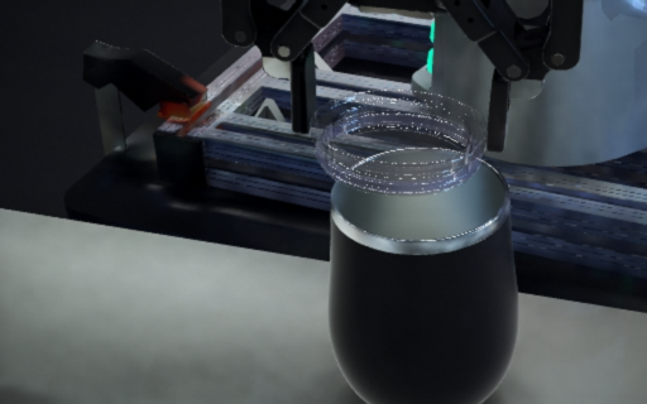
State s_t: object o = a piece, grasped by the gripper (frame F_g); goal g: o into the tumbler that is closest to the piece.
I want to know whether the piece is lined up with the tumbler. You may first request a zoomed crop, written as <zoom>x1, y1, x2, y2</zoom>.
<zoom>200, 0, 530, 330</zoom>
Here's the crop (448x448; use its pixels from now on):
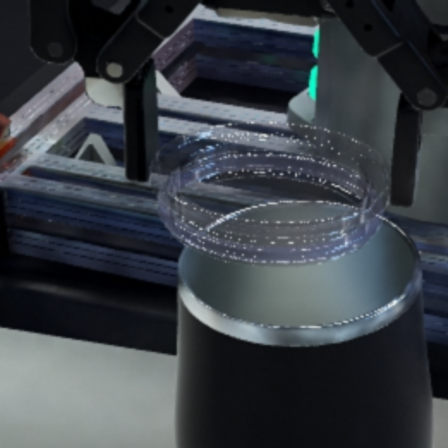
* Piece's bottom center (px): [269, 218]
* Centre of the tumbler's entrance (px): [298, 260]
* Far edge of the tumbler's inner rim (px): [295, 202]
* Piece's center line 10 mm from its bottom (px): [270, 190]
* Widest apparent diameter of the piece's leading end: 215 px
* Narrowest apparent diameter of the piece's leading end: 96 px
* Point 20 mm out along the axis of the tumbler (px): [297, 207]
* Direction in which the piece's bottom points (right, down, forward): [-0.02, 0.88, 0.47]
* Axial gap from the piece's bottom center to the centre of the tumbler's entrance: 13.6 mm
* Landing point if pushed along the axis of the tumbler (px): [270, 253]
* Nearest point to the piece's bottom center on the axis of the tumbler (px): [297, 224]
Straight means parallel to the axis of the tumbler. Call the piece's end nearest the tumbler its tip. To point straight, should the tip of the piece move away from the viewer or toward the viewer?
away
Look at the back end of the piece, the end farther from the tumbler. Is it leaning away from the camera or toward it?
Away
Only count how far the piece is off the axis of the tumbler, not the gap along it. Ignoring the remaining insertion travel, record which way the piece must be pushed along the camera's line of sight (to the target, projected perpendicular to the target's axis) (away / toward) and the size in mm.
Toward, 4.9 mm
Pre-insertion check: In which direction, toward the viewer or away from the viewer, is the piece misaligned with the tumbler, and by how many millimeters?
Away from the viewer, 4.9 mm
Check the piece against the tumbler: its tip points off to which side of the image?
Left
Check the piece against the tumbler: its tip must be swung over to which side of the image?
Right
